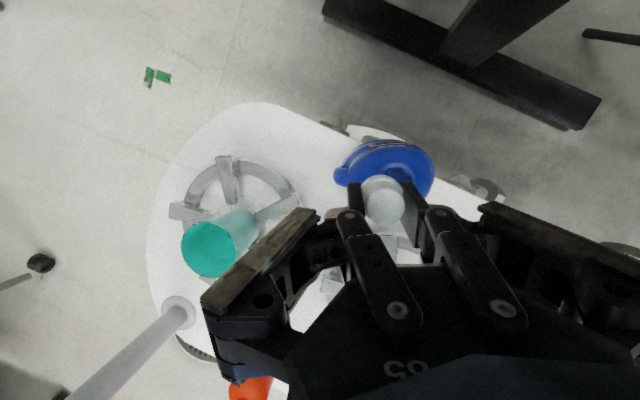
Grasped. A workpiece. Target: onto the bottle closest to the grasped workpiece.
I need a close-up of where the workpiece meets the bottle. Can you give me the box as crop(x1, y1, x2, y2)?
crop(320, 130, 430, 240)
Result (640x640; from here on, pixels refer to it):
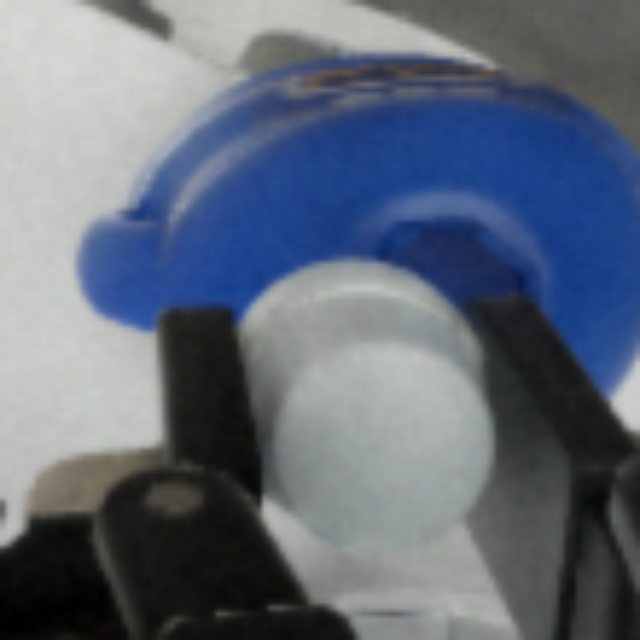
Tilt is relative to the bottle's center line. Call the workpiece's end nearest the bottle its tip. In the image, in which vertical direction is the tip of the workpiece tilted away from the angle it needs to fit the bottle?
Up
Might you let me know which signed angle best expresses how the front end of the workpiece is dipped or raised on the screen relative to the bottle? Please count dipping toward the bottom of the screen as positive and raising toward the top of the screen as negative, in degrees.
-4°
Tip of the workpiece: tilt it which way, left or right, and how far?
5° to the right
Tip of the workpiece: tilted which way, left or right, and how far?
5° to the left
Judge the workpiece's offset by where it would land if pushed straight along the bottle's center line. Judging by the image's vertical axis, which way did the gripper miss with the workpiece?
Down
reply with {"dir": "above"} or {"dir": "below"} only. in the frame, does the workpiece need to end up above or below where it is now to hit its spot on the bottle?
{"dir": "above"}
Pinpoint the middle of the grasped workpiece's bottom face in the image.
(346, 382)
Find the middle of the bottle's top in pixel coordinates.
(448, 314)
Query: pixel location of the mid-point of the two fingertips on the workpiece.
(340, 391)
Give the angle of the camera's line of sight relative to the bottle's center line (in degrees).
10
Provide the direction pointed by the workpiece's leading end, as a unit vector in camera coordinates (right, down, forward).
[0.06, -0.26, 0.96]
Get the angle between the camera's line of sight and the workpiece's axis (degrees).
16
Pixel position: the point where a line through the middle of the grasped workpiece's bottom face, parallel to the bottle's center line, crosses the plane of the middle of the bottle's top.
(341, 366)
